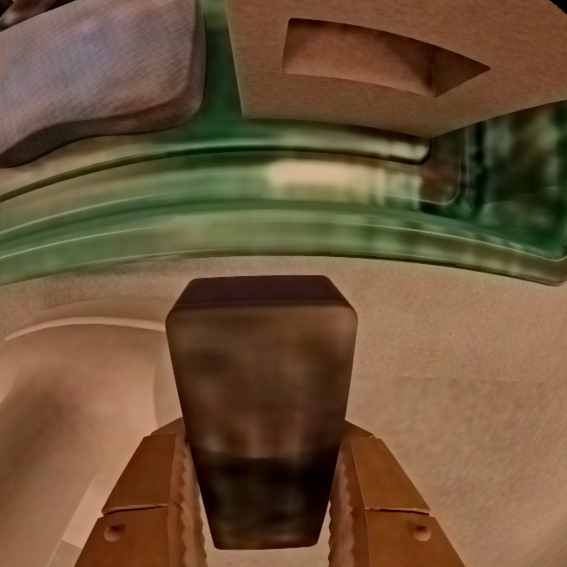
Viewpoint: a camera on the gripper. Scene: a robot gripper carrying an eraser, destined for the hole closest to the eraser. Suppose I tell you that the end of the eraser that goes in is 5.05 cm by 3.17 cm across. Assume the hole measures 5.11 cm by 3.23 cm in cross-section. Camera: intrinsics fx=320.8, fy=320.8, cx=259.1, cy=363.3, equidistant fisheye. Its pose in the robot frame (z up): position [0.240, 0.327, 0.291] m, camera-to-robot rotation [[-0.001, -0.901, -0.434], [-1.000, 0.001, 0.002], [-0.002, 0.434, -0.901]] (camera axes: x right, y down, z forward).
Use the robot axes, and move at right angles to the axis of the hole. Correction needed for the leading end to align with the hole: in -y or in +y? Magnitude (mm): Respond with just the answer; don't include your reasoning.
-y, 32 mm

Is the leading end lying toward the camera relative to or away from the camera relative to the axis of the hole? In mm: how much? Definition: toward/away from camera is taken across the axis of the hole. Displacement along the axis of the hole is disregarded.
Away, 3 mm

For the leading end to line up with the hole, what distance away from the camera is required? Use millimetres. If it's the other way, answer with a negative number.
-3

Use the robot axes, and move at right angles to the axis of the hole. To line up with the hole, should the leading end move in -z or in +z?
+z

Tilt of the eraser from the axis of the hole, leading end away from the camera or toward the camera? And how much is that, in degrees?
Toward, 5°

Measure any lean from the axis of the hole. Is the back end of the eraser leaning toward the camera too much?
No

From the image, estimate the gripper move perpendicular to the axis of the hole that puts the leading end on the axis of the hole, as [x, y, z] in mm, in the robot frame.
[0.0, -31.6, 8.6]

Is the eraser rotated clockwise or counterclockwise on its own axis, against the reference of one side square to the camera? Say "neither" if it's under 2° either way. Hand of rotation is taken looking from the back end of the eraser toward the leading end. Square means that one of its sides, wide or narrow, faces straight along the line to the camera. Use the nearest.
neither

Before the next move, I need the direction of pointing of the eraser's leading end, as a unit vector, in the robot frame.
[1.00, 0.02, 0.08]

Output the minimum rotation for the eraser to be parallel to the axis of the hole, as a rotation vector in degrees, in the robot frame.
[0, 5, -1]

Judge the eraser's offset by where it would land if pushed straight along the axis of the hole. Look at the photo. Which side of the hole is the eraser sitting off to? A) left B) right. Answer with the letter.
A

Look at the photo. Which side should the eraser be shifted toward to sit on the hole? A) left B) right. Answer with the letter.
B

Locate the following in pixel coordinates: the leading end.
(260, 288)

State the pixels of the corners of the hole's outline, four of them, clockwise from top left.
(289, 17), (493, 68), (434, 98), (279, 73)

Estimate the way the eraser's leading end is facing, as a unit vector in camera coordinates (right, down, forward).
[-0.02, -0.86, -0.51]

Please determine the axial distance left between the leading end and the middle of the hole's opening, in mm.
68 mm

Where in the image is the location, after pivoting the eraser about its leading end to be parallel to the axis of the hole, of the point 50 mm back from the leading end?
(260, 429)

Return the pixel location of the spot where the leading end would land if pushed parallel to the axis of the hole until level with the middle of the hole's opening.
(259, 62)

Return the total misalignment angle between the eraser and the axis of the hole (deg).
5°
